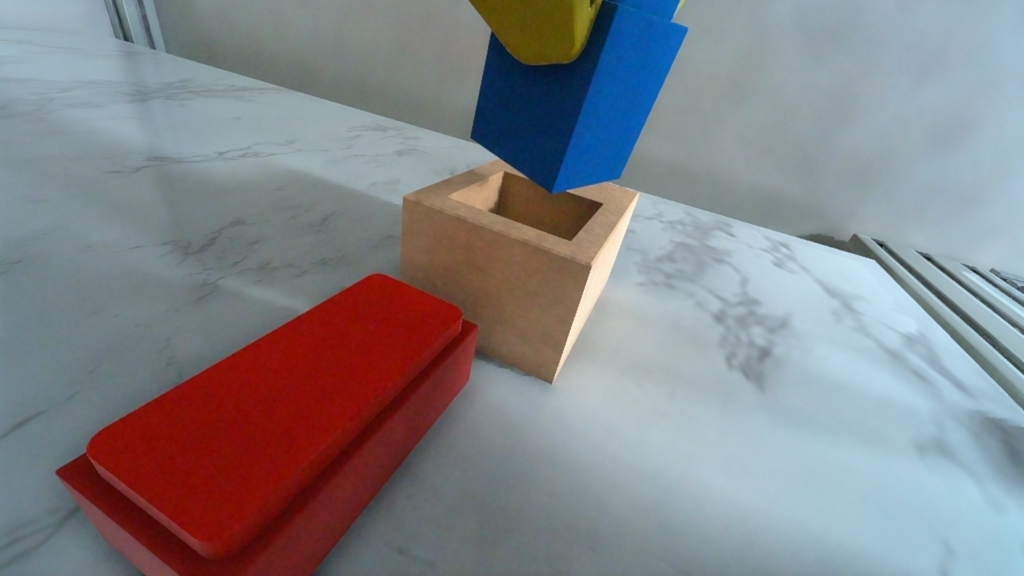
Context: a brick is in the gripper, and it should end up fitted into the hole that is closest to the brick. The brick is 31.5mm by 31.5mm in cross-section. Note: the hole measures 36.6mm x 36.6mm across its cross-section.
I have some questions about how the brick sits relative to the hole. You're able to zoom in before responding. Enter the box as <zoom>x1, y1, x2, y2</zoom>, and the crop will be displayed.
<zoom>370, 20, 680, 330</zoom>
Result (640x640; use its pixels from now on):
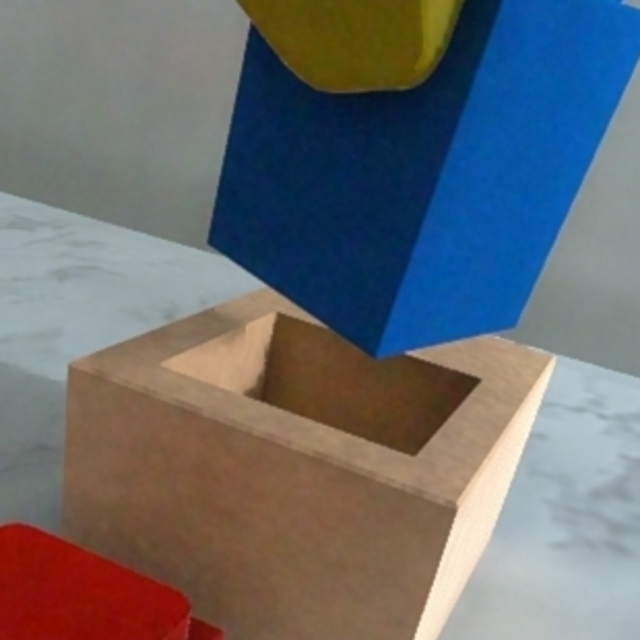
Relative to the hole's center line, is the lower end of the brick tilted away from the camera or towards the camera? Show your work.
If it were straight, the brick would be seen about 76° from end-on
It's seen about 71° from end-on
Its back end leans 76 - 71 = 5° towards the camera, so its lower end points away from the camera
Answer: Away
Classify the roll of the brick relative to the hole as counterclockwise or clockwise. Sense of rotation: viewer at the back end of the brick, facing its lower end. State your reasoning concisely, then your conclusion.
Across its lower end, its midline runs from (288, 238) to (452, 342)
Matched to the hole, that would run from (265, 242) to (469, 334)
So it's rolled about 20° clockwise
Answer: Clockwise
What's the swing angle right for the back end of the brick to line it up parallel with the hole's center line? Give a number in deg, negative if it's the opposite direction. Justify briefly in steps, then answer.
Lower end at (365, 287)
20 mm back along its center line: (416, 131)
If it were straight, that would be at (402, 125)
The difference has a component of 14.7 px right
At about 8.16 px/mm, that's 14.7 / 8.16 = 1.8 mm
Its back end leans asin(1.8 / 20) = 5° that way, so its lower end points left
Answer: -5
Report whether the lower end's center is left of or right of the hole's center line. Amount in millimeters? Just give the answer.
Right, 1.6 mm
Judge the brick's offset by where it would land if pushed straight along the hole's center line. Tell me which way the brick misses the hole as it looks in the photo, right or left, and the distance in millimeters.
Right, 1.6 millimeters
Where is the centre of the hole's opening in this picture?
(333, 372)
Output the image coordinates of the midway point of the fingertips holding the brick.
(442, 123)
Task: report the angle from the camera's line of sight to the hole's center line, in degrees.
70 degrees
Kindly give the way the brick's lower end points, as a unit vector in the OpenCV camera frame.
[-0.26, 0.75, 0.61]
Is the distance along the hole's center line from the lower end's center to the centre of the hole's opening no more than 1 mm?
No
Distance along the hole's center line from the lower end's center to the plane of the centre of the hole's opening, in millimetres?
12.5 mm
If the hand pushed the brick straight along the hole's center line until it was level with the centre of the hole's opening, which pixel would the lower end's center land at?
(345, 373)
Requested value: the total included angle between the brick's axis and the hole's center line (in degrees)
8 degrees
